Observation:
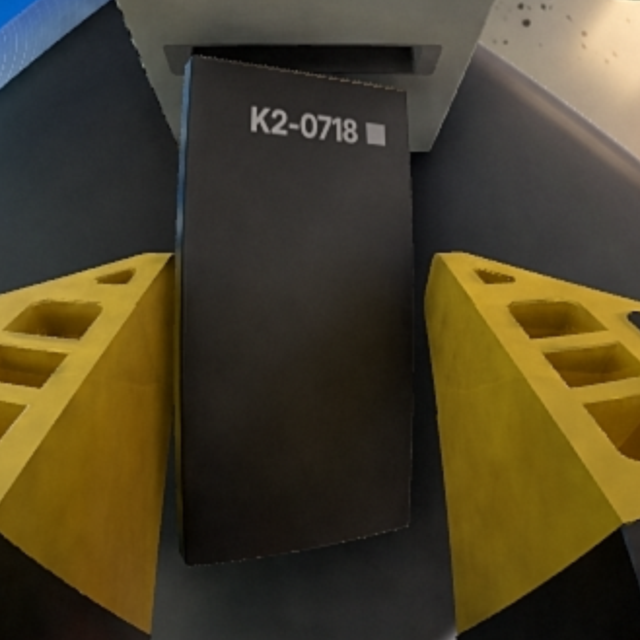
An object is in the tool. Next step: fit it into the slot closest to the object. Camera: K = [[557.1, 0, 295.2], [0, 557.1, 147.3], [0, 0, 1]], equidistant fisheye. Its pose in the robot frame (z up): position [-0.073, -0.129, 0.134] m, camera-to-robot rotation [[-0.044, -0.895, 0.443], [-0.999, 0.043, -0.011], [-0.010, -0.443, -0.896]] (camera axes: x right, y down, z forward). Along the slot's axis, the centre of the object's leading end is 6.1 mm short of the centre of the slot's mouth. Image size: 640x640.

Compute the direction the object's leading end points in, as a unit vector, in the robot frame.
[0.97, -0.05, 0.22]
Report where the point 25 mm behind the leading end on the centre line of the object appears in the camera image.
[302, 207]
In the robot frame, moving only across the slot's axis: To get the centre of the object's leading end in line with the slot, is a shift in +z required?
No
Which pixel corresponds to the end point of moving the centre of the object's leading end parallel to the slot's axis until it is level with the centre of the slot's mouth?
[302, 51]
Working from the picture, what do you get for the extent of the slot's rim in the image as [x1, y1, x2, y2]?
[181, 46, 423, 72]
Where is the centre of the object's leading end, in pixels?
[302, 76]
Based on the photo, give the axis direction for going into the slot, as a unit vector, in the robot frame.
[1.00, -0.05, 0.00]
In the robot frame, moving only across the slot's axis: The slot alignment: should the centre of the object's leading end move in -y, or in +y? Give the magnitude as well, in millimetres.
0 mm
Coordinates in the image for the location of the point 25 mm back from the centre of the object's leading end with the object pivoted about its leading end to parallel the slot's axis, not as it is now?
[302, 200]
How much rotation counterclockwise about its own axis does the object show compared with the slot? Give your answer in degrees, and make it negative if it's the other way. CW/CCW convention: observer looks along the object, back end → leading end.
-24
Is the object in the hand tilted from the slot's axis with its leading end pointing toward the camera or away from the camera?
Toward
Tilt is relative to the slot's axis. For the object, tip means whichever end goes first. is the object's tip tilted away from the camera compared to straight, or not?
no
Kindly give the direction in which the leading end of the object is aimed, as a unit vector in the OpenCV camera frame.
[0.00, -0.97, 0.24]
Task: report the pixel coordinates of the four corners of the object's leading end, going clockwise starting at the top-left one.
[192, 53], [407, 88], [391, 97], [184, 65]
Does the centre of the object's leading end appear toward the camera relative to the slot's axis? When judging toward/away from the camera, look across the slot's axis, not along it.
Yes
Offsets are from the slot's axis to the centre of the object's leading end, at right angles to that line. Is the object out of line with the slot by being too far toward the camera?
Yes
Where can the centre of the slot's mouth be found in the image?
[302, 58]
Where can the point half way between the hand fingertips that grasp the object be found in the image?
[305, 279]
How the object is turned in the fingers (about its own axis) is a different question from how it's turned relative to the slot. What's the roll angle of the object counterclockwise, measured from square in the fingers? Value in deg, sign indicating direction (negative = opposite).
-24
